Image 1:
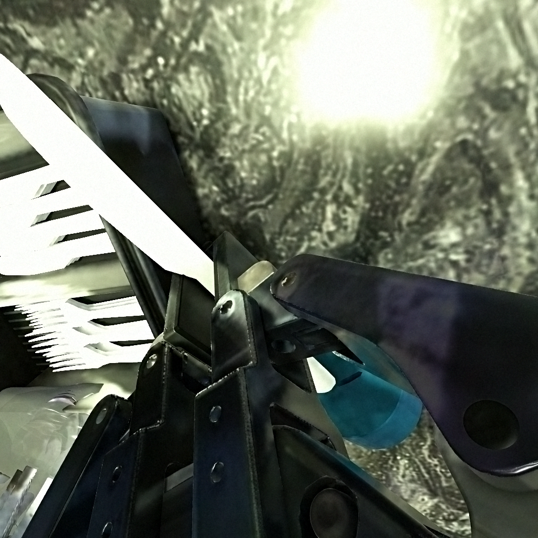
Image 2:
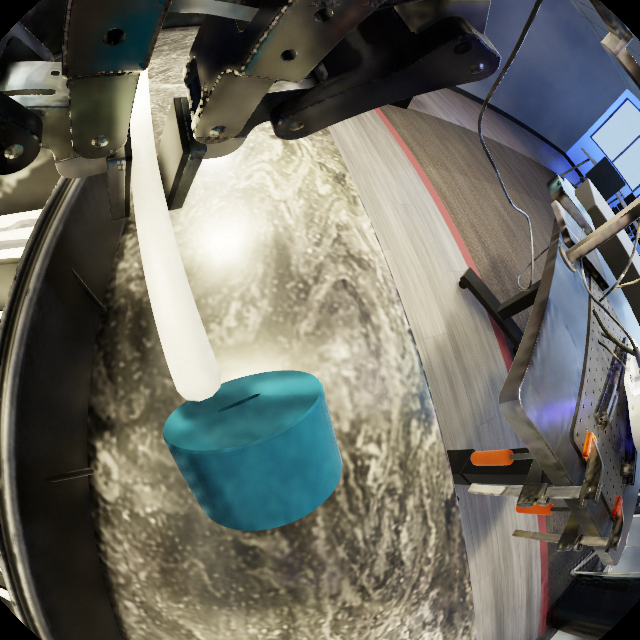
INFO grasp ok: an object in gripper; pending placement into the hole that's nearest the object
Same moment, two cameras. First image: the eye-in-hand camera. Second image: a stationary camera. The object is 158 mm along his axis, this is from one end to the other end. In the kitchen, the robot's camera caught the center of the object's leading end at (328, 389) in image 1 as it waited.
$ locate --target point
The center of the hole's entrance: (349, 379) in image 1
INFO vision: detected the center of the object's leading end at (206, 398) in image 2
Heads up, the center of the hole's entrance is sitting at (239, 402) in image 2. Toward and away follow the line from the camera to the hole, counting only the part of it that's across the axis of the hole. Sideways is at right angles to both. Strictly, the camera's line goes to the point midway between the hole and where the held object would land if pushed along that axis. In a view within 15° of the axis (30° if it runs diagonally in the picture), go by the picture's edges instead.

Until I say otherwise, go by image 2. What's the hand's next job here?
Swing the object's rear end 3 deg to the right and 14 deg toward the viewer, pivoting on its leading end. Shift the object 8 mm to the right and 4 mm away from the viewer. Then guide it straight in.
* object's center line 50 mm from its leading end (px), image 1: (255, 323)
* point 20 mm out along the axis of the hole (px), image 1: (328, 364)
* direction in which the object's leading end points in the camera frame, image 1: [0.63, 0.66, 0.42]
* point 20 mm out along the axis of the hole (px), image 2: (218, 335)
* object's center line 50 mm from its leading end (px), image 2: (150, 227)
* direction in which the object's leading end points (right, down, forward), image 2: [0.37, 0.93, -0.02]
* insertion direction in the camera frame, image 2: [0.23, 0.96, 0.18]
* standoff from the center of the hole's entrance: 6 mm
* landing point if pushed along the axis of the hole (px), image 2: (213, 417)
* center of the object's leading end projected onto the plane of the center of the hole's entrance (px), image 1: (334, 393)
